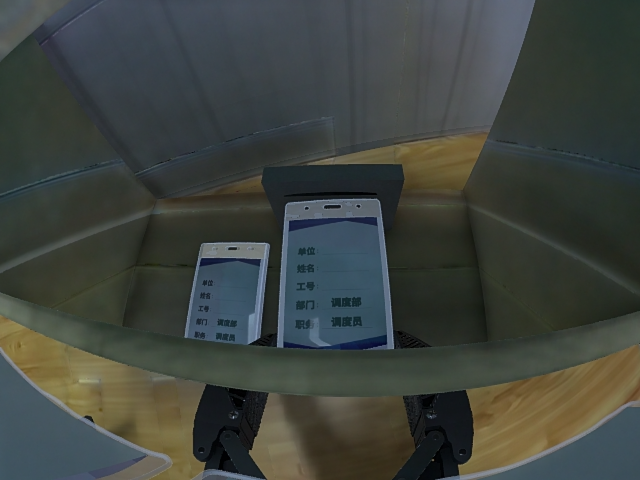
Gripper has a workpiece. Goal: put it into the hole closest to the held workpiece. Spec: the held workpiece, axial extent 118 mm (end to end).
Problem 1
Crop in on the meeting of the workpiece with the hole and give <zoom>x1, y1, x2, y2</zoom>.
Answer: <zoom>210, 160, 460, 410</zoom>
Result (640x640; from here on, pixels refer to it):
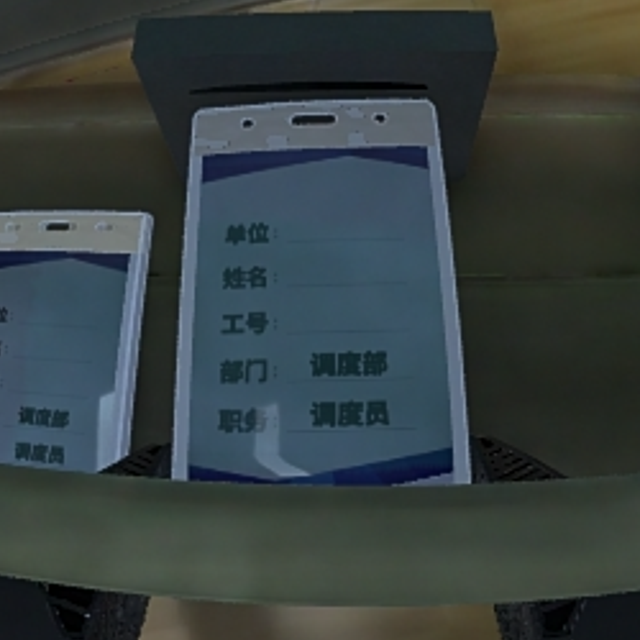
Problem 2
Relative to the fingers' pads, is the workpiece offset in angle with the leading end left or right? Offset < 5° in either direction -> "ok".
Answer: ok
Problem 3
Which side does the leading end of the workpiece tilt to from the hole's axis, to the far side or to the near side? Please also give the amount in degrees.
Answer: Far side, 1°
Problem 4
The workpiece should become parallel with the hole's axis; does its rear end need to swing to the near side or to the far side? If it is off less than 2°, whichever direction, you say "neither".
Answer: neither
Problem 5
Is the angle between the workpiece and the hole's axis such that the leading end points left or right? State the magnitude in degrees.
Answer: Left, 2°
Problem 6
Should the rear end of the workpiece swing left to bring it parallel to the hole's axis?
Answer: Yes
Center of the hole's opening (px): [307, 86]
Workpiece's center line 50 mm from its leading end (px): [316, 252]
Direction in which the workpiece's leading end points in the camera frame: [0.00, -0.89, 0.46]
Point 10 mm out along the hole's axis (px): [306, 112]
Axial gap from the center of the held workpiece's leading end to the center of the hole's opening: 6.4 mm
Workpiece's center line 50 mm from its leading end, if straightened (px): [310, 253]
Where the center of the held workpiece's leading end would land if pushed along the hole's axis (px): [313, 85]
